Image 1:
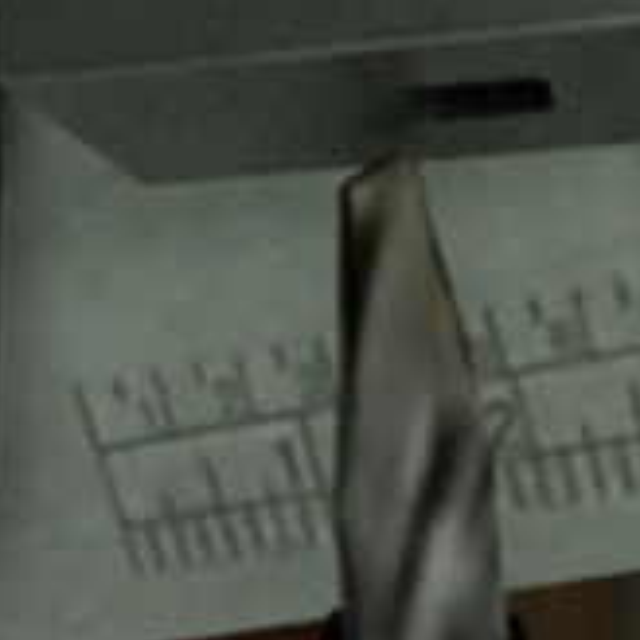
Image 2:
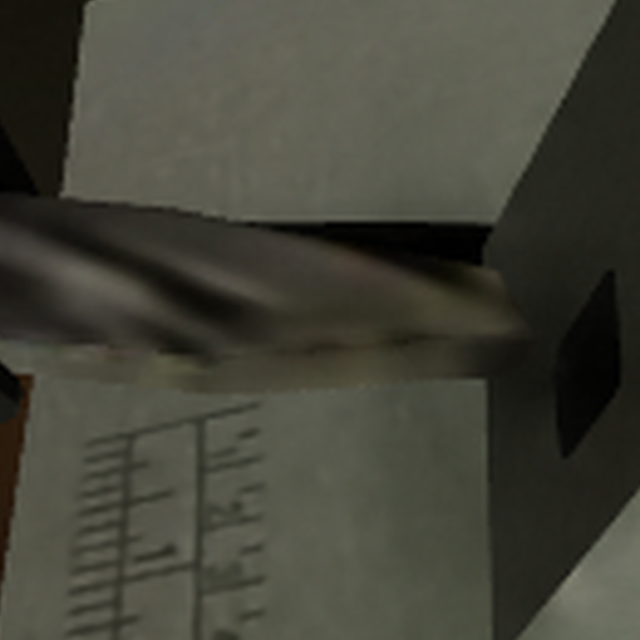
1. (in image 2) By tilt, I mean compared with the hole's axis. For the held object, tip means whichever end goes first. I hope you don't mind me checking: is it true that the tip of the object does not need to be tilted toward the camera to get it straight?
Yes

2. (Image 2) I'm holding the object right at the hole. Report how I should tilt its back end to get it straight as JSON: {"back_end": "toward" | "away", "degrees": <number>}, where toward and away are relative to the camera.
{"back_end": "toward", "degrees": 11.1}

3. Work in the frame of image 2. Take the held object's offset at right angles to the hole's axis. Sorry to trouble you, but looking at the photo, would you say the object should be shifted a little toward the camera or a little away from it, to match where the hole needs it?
toward

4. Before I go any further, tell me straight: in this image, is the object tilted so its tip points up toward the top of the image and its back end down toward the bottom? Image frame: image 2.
Yes

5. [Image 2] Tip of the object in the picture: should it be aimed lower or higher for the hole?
lower

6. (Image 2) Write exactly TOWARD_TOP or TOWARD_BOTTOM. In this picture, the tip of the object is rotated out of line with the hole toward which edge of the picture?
TOWARD_TOP
